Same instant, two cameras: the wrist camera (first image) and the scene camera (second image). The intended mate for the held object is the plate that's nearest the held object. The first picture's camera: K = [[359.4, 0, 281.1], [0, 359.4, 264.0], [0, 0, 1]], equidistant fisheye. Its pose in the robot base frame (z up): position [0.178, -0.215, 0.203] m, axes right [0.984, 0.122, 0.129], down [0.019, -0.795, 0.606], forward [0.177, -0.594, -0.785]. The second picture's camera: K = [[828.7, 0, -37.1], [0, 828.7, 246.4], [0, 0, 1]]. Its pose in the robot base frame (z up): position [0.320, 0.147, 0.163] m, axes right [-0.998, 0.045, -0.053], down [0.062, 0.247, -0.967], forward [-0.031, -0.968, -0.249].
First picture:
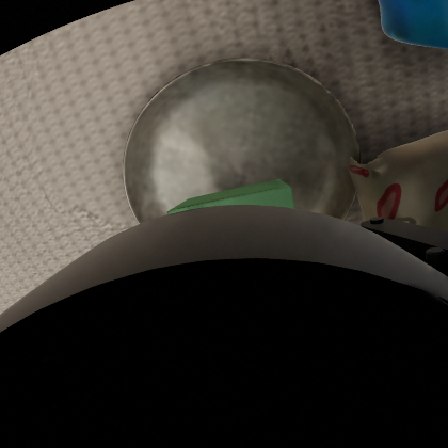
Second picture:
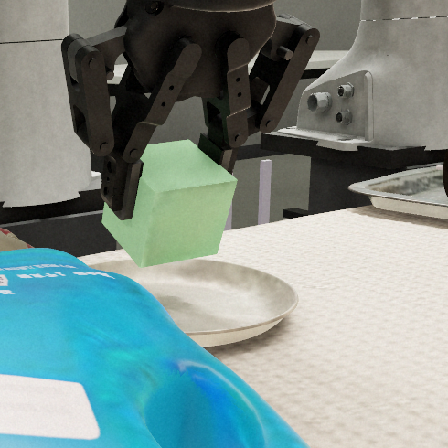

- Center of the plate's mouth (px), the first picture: (243, 181)
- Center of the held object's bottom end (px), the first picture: (242, 233)
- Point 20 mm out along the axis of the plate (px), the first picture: (244, 197)
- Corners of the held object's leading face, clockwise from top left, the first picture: (186, 198), (280, 178), (296, 267), (207, 285)
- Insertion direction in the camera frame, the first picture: [-0.13, -0.61, 0.79]
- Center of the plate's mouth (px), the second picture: (166, 289)
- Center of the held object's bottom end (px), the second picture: (158, 238)
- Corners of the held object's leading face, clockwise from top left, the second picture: (100, 222), (174, 210), (218, 255), (139, 268)
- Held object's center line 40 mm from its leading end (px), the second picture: (169, 178)
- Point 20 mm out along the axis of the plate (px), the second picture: (167, 255)
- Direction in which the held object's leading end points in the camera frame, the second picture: [-0.03, 0.83, 0.56]
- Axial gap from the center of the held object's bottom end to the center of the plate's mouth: 25 mm
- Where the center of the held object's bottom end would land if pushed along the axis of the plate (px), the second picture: (157, 279)
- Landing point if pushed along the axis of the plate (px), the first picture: (240, 210)

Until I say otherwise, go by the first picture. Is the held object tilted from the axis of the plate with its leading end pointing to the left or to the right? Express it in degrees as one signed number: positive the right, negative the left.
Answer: 0.7

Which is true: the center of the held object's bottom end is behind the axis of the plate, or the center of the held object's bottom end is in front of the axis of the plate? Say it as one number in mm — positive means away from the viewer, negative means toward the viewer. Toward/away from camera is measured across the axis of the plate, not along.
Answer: 19

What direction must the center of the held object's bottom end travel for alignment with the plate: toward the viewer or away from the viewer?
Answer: Toward

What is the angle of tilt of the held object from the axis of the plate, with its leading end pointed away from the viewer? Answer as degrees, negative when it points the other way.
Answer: 20.2

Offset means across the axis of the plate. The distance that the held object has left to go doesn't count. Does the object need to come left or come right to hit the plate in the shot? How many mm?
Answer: Right, 3 mm

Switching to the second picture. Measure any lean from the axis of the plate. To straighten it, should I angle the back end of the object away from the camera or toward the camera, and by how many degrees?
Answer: Away from the camera, 18.4 degrees

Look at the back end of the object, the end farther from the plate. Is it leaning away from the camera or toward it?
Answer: Toward it
